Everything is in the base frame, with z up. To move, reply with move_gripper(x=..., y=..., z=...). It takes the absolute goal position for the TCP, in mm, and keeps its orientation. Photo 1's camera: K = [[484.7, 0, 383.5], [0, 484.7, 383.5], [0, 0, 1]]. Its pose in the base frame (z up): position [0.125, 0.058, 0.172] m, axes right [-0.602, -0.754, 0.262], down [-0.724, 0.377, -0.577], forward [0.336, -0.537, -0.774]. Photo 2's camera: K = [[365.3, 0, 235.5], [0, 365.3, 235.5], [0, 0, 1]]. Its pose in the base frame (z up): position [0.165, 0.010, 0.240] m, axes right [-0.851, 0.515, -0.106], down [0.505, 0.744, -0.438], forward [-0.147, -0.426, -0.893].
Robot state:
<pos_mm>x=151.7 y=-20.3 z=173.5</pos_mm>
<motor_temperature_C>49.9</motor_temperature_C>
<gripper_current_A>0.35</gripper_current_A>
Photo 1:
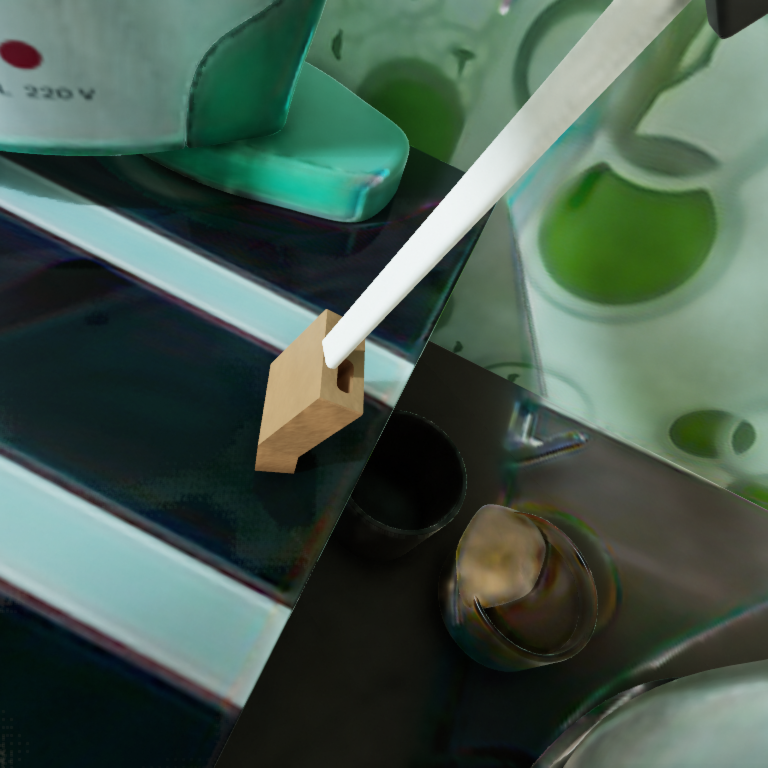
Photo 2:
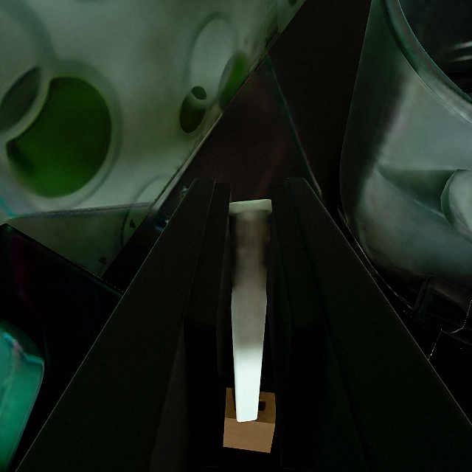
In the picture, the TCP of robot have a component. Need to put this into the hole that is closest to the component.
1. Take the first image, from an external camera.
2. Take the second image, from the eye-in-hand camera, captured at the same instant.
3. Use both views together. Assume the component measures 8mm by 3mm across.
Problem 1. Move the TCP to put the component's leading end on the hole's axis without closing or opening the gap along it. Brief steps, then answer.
Now at x=151.7 y=-20.3 z=173.5
Move by x=-5.1 y=-3.2 z=-2.5
x: 151.7 - 5.1 = 146.6
y: -20.3 - 3.2 = -23.5
z: 173.5 - 2.5 = 171.0
So: move_gripper(x=146.6, y=-23.5, z=171.0)
